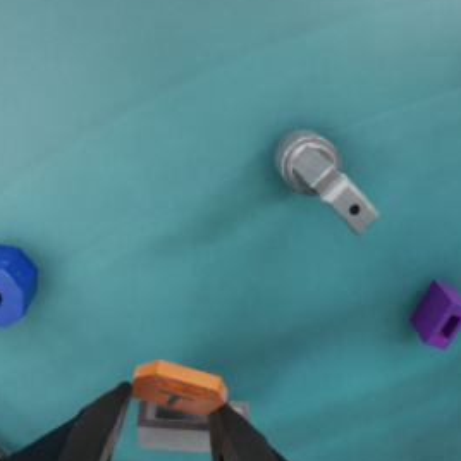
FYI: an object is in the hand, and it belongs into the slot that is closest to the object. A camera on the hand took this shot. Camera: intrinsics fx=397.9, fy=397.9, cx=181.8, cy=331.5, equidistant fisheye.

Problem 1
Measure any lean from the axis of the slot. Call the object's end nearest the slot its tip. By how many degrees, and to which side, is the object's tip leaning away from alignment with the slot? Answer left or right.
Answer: 6.4 degrees, left
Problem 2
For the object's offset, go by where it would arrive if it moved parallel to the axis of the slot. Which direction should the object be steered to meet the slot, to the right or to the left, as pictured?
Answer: It should be steered to the right.
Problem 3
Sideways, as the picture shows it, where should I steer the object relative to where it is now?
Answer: Further right
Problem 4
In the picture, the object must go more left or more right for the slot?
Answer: More right
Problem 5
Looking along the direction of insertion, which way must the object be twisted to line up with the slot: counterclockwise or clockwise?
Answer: counterclockwise
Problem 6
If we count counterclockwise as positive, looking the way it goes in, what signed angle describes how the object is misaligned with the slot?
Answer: -10.9°
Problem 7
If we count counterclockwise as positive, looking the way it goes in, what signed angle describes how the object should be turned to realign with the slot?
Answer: 10.9°
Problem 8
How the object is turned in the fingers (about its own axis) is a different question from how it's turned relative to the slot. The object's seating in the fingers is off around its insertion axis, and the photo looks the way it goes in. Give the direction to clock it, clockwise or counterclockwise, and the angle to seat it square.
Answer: counterclockwise, 6.7°
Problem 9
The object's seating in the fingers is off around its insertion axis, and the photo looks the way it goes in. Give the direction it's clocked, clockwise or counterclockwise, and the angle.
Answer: clockwise, 6.7°
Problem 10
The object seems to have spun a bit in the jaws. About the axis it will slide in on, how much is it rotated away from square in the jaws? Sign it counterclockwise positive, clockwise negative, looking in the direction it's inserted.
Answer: -6.7°
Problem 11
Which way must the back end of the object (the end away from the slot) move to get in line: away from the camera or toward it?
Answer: Away from the camera
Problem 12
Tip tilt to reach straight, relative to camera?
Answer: 6.8° toward the camera.
